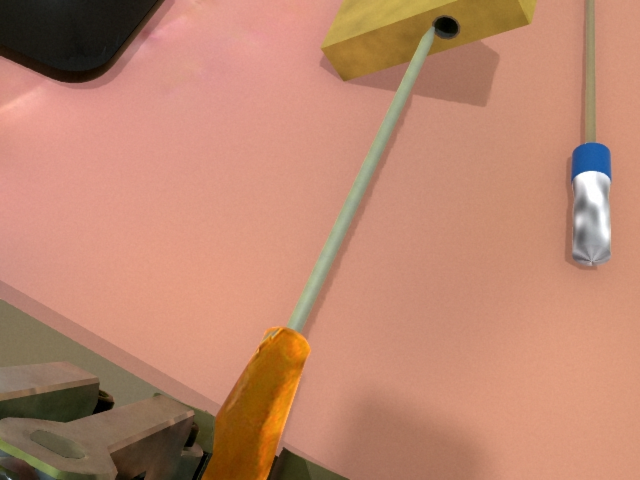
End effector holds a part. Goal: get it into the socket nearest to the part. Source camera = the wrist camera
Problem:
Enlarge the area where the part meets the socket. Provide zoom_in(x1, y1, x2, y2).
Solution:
zoom_in(390, 0, 490, 100)
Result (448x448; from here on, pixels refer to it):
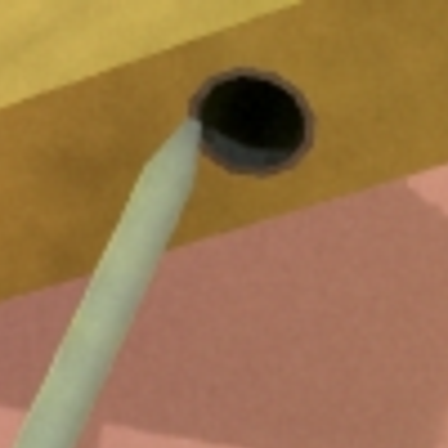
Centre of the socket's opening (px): x=251, y=123
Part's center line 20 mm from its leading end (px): x=124, y=273
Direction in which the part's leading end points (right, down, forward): [0.36, -0.75, 0.56]
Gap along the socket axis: 3.6 mm
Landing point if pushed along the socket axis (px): x=201, y=99

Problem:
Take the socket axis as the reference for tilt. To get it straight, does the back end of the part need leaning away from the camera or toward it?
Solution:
Away from the camera

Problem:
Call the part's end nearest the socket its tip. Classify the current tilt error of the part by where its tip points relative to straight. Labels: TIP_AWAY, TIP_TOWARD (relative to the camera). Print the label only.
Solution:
TIP_AWAY

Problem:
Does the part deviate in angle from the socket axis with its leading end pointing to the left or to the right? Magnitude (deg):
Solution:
3° right

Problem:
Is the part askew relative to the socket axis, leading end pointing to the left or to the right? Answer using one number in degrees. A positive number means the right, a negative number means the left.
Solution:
3
